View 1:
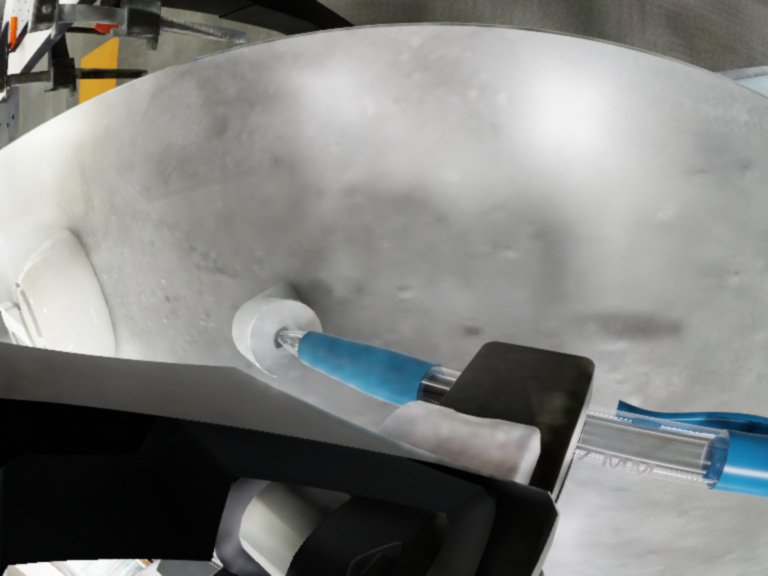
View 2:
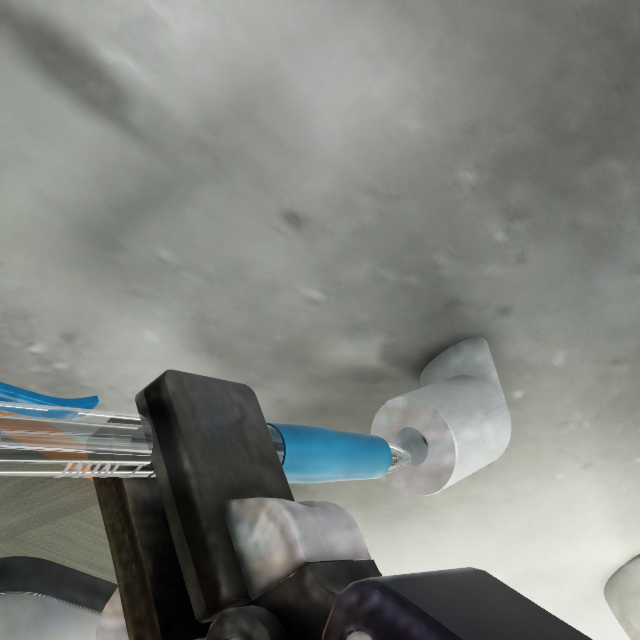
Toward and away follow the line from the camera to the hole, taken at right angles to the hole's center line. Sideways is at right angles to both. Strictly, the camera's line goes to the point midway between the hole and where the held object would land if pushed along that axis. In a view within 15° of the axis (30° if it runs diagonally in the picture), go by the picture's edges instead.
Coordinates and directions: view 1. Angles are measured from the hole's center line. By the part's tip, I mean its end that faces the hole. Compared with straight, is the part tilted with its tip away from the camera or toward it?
It's tilted with its tip toward the camera.
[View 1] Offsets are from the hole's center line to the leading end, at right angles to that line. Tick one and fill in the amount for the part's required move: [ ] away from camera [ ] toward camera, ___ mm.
Away from camera, 2.8 mm
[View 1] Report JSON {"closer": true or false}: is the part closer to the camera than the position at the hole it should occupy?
{"closer": true}
